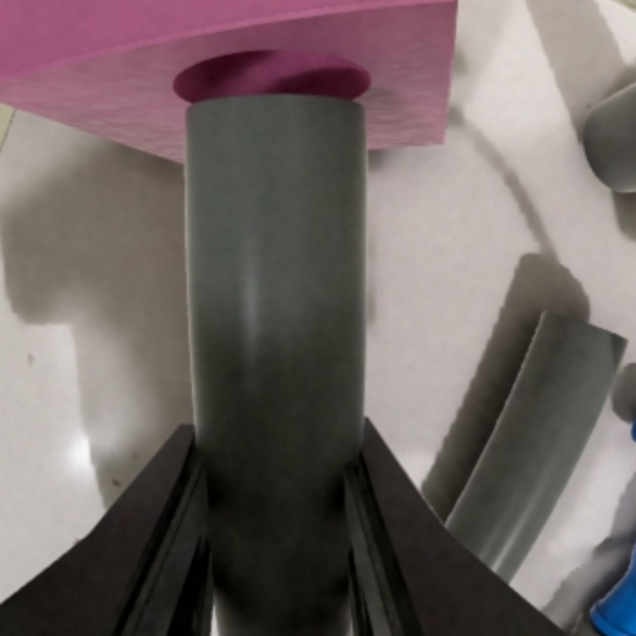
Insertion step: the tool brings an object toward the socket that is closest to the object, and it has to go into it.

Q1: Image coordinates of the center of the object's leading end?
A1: (275, 109)
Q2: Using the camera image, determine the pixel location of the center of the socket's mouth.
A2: (272, 87)
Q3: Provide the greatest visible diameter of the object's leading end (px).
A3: 181
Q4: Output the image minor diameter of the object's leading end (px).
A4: 27
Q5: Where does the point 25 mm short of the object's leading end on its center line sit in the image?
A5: (277, 280)
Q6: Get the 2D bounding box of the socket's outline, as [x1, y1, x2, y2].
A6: [172, 49, 371, 114]
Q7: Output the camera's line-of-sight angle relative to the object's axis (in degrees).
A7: 81.5
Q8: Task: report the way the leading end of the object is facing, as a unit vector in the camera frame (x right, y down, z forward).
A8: [-0.01, -1.00, -0.01]
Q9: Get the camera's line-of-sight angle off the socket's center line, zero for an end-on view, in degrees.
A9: 71.5
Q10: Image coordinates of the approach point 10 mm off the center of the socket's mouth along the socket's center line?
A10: (273, 151)
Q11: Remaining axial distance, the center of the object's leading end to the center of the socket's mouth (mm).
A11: 4.1 mm
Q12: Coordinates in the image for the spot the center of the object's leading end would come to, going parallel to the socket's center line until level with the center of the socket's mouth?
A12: (275, 82)
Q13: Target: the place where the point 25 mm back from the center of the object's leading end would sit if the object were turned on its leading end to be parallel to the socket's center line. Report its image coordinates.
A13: (281, 283)
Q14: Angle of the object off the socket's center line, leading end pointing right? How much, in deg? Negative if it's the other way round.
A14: 1.2
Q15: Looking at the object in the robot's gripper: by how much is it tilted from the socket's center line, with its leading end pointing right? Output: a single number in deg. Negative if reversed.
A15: 1.2
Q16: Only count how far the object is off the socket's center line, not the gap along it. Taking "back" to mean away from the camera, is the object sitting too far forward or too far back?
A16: too far forward
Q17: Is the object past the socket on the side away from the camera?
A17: No
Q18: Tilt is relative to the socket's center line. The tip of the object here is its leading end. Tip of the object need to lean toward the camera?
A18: No
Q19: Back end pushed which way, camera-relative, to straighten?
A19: Toward the camera.
